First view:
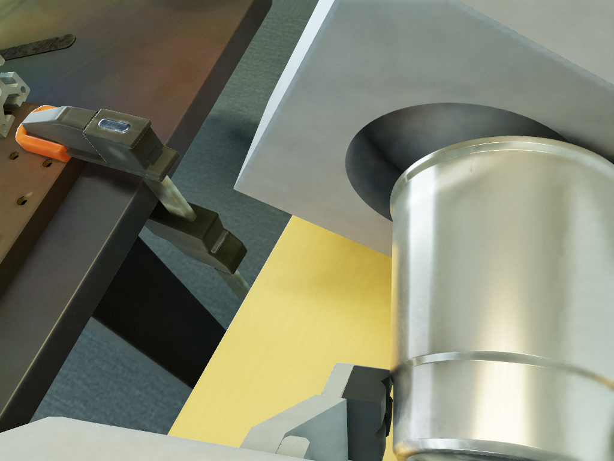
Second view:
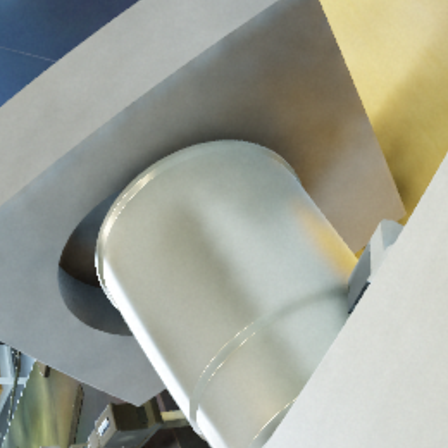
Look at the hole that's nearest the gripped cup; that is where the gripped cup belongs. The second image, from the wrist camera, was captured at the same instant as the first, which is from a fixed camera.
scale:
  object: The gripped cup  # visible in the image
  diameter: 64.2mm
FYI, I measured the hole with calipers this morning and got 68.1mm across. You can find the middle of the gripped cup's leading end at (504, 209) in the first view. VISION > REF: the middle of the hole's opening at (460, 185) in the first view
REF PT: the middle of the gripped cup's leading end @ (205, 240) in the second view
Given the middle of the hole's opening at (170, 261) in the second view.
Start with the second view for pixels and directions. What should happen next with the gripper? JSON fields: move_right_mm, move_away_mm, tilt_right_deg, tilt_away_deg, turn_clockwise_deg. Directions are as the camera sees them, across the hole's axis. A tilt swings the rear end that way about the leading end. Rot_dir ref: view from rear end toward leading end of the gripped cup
{"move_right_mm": -11.8, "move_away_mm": 6.3, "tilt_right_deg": -3, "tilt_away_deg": 5, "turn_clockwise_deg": 0}
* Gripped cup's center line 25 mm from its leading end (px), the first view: (502, 289)
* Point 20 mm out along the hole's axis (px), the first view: (449, 245)
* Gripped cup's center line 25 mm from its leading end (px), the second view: (243, 297)
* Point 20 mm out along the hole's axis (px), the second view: (195, 312)
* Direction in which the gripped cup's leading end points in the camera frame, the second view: [-0.53, -0.47, 0.71]
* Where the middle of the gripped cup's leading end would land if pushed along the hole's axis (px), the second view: (199, 231)
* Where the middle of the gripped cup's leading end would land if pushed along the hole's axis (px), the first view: (505, 198)
